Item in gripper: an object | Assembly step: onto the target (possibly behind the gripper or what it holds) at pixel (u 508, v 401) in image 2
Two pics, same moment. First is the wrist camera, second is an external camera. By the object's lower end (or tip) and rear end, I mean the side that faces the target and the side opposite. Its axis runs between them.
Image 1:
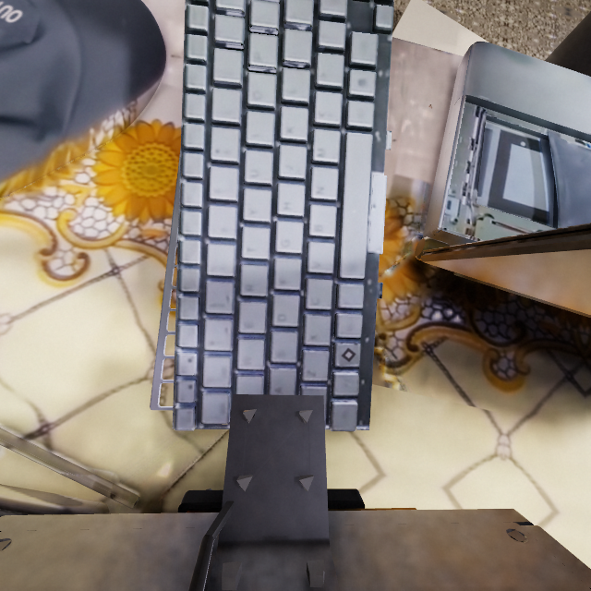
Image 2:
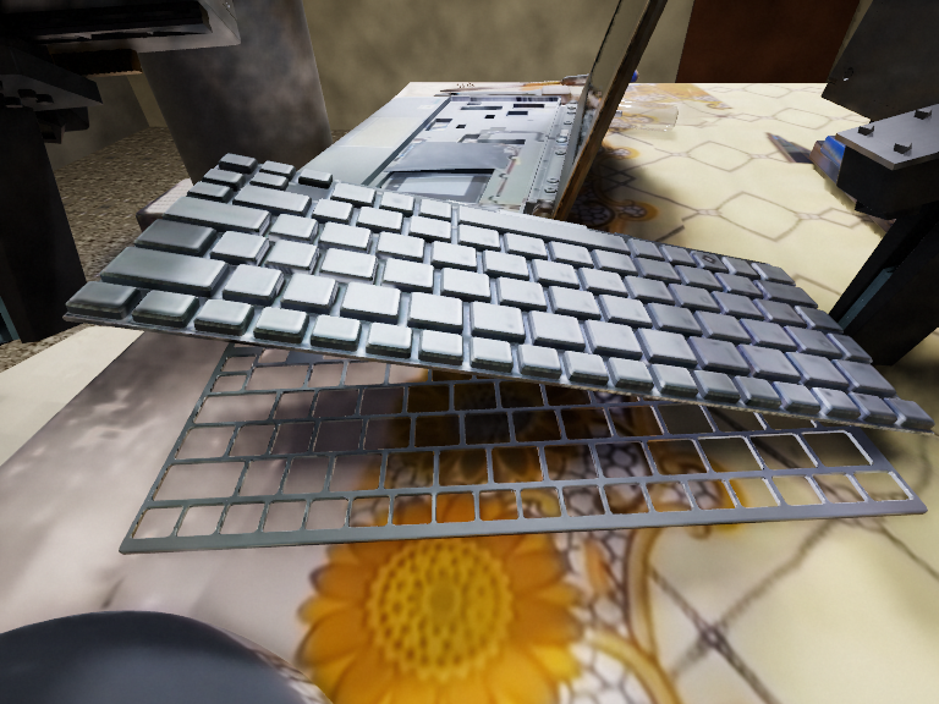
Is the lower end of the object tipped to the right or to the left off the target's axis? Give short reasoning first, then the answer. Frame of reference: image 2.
Lower end at (538, 281)
10 mm back along its center line: (547, 258)
If it were straight, that would be at (540, 257)
The difference has a component of 6.8 px to the right
At about 2.83 px/mm, that's 6.8 / 2.83 = 2.4 mm
Its rear end leans asin(2.4 / 10) = 14° that way, so its lower end points to the left
So: Left

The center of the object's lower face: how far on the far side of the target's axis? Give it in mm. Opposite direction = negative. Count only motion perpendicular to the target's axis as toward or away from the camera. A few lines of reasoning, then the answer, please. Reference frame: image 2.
Image 2: lower end at (538, 281), target at (508, 401)
Image 1: lower end at (286, 191), target at (256, 210)
Let g be the gap along the axis, d the offset away from image 2's camera, and s the offset to the right in image 2
s ≈ 9.0 mm
In image 2 it looks 44.8 mm out along the axis: 0.67 g + 0.74 d - 0.03 s = 44.8
In image 1 it looks 16.8 mm across the axis (right is positive): 0.95 d - 0.3 s = 16.8
Solving: g = 44.6 mm, d = 20.5 mm
So: 20.5

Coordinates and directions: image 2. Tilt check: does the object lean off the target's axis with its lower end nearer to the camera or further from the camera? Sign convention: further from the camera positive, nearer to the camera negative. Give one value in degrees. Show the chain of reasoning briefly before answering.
If it were straight, the object would be seen about 57° from end-on
It's seen about 60° from end-on
Its rear end leans 60 - 57 = 3° further from the camera, so its lower end points nearer to the camera
So: -3

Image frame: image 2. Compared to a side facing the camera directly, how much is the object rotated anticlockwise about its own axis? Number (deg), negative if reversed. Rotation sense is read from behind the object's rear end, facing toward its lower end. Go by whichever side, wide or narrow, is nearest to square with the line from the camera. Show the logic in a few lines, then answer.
Across its lower end, its midline runs from (167, 218) to (831, 331)
Square to the camera, that would run from (233, 174) to (886, 403)
So it's rolled about 19° anticlockwise
So: 19
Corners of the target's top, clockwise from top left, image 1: (191, 50), (335, 65), (339, 411), (148, 411)
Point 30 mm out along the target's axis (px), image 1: (253, 184)
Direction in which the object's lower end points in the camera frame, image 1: [-0.08, -0.04, 1.00]
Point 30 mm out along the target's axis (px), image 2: (510, 346)
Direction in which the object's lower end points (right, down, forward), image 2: [-0.21, 0.73, 0.65]
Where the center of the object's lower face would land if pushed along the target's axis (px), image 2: (531, 368)
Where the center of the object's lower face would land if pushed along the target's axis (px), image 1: (283, 228)

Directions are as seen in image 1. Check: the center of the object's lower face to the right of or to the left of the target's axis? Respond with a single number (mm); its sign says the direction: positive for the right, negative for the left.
18.1
